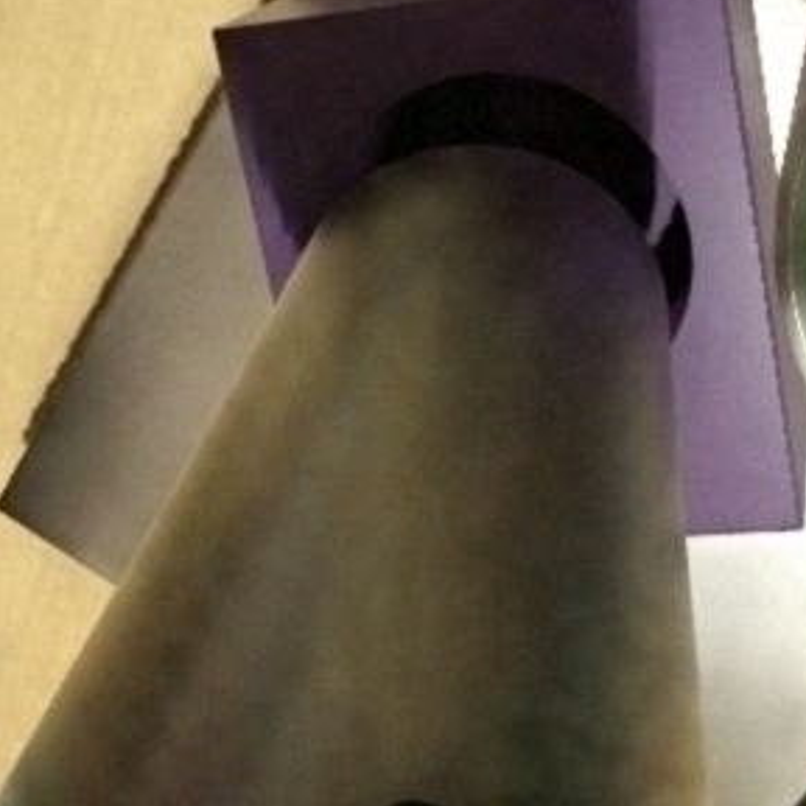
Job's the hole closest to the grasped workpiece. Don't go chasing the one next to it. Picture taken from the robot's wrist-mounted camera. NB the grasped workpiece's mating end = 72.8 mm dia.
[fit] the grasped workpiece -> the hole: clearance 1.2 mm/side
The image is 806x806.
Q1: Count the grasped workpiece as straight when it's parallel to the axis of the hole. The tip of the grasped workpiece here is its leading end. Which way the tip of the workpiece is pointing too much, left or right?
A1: It points too much to the left.

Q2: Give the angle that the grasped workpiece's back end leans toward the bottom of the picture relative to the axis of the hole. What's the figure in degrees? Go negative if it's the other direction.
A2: 4

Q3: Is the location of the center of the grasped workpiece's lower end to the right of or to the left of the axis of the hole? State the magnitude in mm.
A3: 2.6 mm left

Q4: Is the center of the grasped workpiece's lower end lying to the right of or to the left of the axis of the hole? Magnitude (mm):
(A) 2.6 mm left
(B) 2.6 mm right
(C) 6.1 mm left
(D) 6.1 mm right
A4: A

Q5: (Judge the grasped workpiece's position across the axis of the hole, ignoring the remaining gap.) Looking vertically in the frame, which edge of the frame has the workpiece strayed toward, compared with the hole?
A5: The bottom edge

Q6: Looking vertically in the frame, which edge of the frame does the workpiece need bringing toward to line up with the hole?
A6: The top edge

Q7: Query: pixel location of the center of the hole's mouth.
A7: (506, 255)

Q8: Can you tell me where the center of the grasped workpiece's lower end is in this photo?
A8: (483, 311)

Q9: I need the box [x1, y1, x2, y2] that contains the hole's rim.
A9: [327, 73, 692, 426]

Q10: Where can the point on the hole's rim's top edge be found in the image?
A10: (502, 72)

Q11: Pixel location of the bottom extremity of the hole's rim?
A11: (509, 425)

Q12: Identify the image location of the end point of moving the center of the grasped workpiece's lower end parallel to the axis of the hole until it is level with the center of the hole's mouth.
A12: (494, 293)

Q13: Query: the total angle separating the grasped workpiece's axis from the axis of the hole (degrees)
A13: 10
